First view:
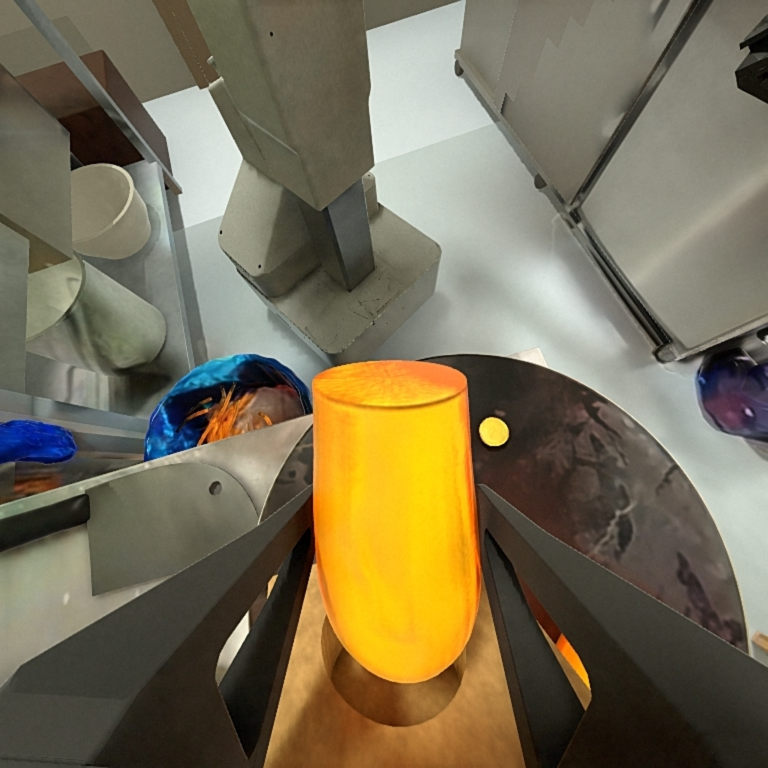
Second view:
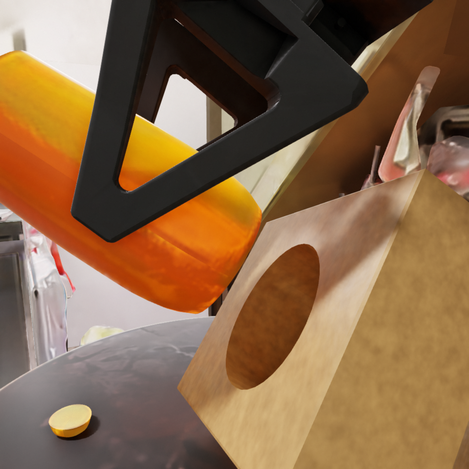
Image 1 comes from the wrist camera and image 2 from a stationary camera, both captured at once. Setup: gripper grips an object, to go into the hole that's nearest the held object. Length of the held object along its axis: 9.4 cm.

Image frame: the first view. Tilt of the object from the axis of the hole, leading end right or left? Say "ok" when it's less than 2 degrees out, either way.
ok
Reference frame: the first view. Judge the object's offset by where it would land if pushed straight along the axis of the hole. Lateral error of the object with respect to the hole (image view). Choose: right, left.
Right
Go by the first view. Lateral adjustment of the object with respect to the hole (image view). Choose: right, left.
Left
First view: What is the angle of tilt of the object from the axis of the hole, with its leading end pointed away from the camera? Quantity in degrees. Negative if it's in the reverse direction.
1
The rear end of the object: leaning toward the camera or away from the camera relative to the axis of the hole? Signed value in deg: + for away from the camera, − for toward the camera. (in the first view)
-1
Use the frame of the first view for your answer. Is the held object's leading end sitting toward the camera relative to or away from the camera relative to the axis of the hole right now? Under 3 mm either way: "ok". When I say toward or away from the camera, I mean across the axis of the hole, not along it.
toward
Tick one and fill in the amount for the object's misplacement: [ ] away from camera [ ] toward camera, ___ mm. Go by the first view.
Toward camera, 8 mm
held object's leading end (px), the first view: [399, 609]
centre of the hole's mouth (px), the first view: [391, 633]
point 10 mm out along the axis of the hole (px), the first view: [390, 616]
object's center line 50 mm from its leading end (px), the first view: [393, 502]
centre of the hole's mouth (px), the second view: [270, 311]
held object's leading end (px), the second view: [226, 258]
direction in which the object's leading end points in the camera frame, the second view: [0.81, 0.54, 0.23]
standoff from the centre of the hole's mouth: 25 mm
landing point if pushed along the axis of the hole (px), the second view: [279, 290]
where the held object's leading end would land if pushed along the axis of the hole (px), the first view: [400, 653]
